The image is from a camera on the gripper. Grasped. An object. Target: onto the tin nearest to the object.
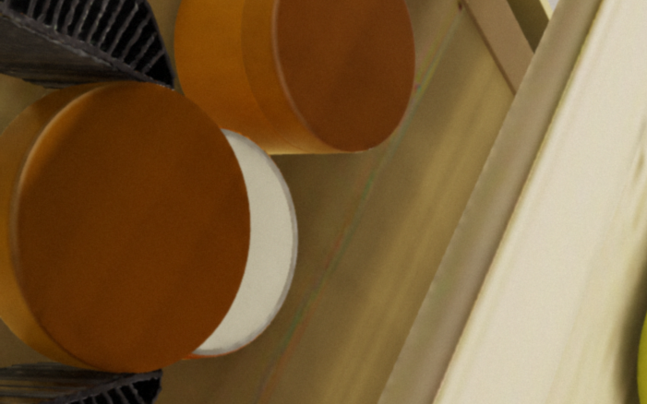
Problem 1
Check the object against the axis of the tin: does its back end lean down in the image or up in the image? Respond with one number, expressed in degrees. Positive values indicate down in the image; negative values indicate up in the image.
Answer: 0.2
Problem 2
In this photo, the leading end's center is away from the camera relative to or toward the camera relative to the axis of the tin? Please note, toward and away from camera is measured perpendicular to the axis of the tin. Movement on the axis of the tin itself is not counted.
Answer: toward
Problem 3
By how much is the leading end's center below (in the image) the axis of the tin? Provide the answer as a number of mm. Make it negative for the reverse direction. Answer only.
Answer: -2
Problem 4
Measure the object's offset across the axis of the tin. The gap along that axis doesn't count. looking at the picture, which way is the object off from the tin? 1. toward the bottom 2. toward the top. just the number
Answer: 2
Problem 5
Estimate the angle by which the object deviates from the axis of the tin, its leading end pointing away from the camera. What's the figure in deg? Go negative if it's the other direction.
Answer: -1.4
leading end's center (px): (107,226)
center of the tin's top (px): (218,241)
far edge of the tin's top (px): (300,243)
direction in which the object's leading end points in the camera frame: [-0.85, -0.03, 0.53]
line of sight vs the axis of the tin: 42.4 deg
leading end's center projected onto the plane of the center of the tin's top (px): (82,226)
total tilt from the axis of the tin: 1.4 deg
